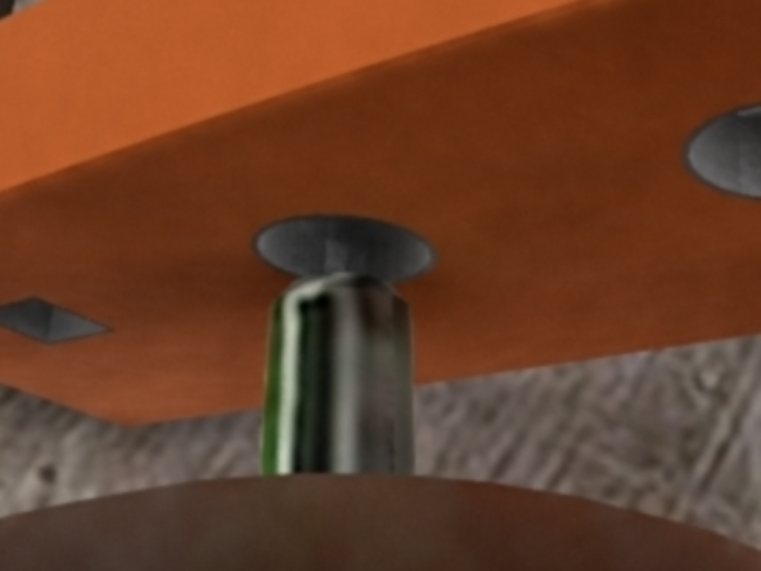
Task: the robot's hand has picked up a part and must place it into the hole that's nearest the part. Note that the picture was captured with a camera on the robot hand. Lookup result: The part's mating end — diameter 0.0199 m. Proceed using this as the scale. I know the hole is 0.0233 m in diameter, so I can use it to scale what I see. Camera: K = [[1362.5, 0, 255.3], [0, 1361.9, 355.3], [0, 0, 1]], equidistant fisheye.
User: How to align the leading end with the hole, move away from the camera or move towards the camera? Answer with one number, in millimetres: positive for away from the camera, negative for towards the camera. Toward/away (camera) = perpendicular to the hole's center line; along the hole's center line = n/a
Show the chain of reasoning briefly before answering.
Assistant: Leading end at (340, 288), hole at (343, 252)
Gap along the axis ≈ 3.9 mm
Pushed straight in, it lands at (342, 262)
Its miss has a component of 10.8 px away from the camera
Scale that way ≈ 2.72 px/mm
Offset = 10.8 / 2.72 = 4.0 mm
Final answer: -4.0
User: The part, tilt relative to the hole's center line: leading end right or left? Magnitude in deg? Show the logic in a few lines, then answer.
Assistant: Leading end at (340, 288)
20 mm back along its center line: (339, 430)
If it were straight, that would be at (328, 428)
The difference has a component of 10.5 px right
At about 7.46 px/mm, that's 10.5 / 7.46 = 1.4 mm
Its back end leans asin(1.4 / 20) = 4° that way, so its leading end points left
Final answer: left, 4 deg
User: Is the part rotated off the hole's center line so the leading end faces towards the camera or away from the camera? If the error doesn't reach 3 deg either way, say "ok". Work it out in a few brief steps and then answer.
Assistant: If it were straight, the part would be seen about 69° from end-on
It's seen about 71° from end-on
Its back end leans 71 - 69 = 2° away from the camera, so its leading end points towards the camera
Final answer: ok
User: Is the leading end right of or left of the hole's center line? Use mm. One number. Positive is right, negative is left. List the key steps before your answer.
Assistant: Leading end at (340, 288), hole at (343, 252)
Gap along the axis ≈ 3.9 mm
Pushed straight in, it lands at (342, 262)
Its miss has a component of 0.4 px left
Scale that way ≈ 7.26 px/mm
Offset = 0.4 / 7.26 = 0.1 mm
Final answer: -0.1
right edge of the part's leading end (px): (401, 290)
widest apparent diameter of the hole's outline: 172 px
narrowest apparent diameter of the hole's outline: 65 px
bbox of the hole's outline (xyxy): [258, 217, 429, 283]
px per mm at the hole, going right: 7.3
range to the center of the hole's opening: 18.6 cm
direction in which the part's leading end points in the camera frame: [0.03, -0.96, 0.27]
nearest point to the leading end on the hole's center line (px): (341, 278)
